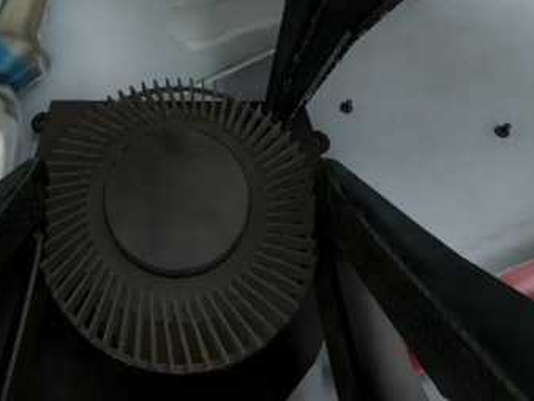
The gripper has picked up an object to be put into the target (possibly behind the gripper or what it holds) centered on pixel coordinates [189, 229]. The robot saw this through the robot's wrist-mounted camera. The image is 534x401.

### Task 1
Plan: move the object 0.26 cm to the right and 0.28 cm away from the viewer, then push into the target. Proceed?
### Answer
Yes. It's already straight, so go ahead.
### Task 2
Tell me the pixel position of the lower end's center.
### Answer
[176, 201]
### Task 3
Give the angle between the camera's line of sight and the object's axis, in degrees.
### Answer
22°
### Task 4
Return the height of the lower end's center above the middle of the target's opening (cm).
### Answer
2.84 cm
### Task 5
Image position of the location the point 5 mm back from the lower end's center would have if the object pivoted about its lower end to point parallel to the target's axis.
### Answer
[175, 192]
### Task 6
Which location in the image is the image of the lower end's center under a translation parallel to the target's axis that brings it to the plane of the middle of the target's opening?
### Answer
[181, 241]
